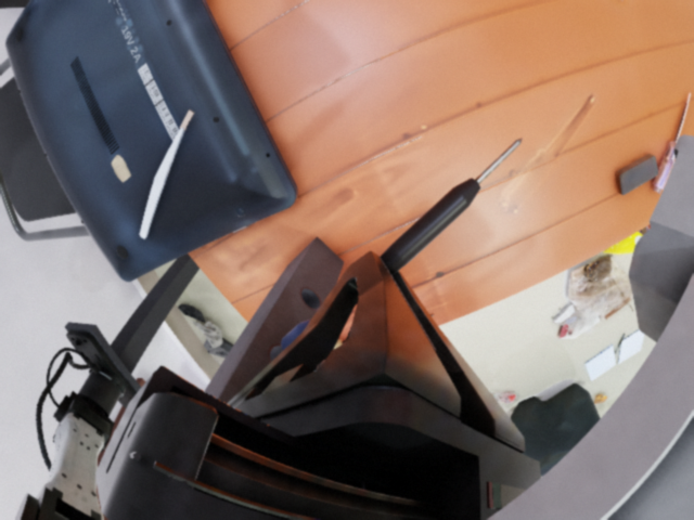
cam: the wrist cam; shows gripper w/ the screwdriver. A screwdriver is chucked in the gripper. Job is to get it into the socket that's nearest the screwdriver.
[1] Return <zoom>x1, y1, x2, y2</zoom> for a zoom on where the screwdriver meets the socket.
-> <zoom>230, 290, 340, 400</zoom>
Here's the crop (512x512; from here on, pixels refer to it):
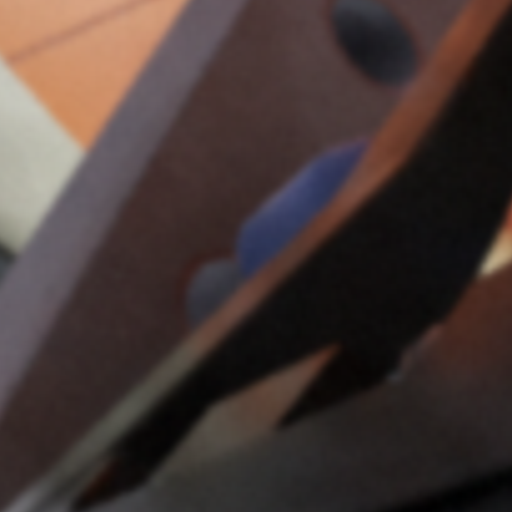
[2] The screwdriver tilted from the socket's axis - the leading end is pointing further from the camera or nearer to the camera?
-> nearer
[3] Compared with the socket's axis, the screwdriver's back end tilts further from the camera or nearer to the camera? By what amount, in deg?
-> further, 7°
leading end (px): (279,279)
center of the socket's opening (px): (247,325)
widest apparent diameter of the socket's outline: 146 px
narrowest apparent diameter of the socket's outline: 101 px
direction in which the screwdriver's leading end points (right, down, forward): [-0.69, 0.66, 0.29]
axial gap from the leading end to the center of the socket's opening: 7 mm
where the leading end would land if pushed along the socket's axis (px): (237,310)
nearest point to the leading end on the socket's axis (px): (289,295)
